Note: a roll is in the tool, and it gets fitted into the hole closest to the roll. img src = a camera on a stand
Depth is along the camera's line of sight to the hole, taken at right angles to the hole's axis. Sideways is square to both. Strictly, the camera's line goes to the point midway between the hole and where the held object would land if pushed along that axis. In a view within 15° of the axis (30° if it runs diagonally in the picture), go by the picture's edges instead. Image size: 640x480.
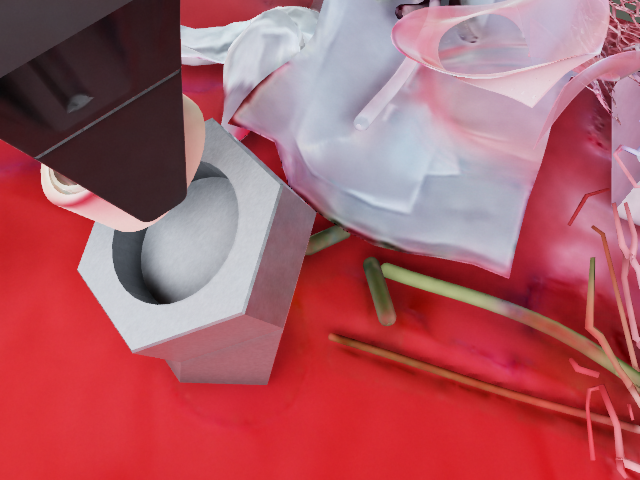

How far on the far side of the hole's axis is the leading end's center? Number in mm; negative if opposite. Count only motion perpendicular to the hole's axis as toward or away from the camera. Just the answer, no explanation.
10.7

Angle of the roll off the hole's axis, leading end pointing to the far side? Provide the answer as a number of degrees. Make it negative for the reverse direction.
-8

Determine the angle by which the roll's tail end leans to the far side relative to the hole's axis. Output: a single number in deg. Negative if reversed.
8
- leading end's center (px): (152, 163)
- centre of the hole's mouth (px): (172, 229)
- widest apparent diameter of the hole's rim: 153 px
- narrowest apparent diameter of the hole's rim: 115 px
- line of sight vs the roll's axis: 55°
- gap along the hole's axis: 6.5 mm
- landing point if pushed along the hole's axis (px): (168, 173)
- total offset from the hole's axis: 15.8 mm
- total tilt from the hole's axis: 9°
